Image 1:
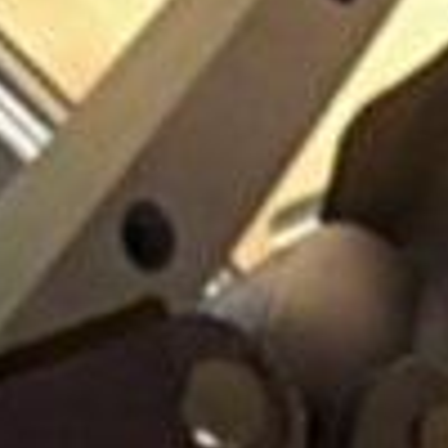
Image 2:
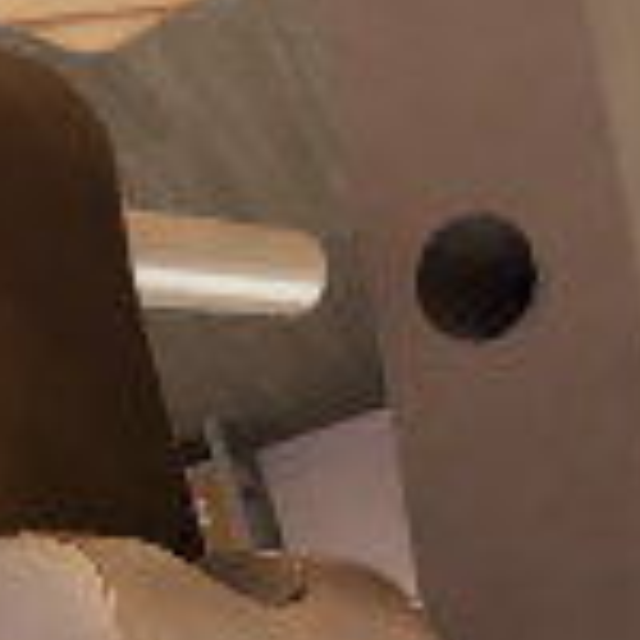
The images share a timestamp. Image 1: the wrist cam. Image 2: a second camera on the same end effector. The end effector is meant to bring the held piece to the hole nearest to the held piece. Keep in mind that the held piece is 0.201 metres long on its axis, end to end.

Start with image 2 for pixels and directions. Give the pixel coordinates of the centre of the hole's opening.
(475, 277)
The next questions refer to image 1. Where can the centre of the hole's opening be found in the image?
(148, 236)
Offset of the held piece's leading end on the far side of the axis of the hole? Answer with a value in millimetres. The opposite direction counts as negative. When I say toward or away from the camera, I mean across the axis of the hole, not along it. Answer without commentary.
-1.7
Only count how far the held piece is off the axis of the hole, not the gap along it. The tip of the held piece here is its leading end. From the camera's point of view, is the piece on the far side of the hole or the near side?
The near side
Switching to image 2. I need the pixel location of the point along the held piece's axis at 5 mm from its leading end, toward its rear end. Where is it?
(230, 267)
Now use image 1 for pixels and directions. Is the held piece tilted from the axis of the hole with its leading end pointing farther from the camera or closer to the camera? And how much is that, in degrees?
Unclear from this view: somewhere between 20.0 deg closer and 17.0 deg farther. I'd look again from closer, or from another side.
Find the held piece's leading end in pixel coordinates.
(283, 231)
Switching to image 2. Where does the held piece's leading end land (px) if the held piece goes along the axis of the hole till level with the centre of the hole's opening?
(491, 316)
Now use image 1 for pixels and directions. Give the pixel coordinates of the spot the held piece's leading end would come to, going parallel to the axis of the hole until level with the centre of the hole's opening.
(140, 256)
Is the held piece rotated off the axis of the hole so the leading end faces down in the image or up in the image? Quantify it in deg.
Hard to tell from this view: somewhere between 15.0 deg up and 22.0 deg down. I'd look again from closer, or from another side.
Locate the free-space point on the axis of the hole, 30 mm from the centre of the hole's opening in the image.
(348, 198)
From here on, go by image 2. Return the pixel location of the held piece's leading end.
(300, 274)
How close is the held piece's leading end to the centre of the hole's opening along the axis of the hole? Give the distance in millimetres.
22.3 mm
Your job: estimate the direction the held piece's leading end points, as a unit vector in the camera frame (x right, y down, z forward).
[0.81, 0.15, 0.57]
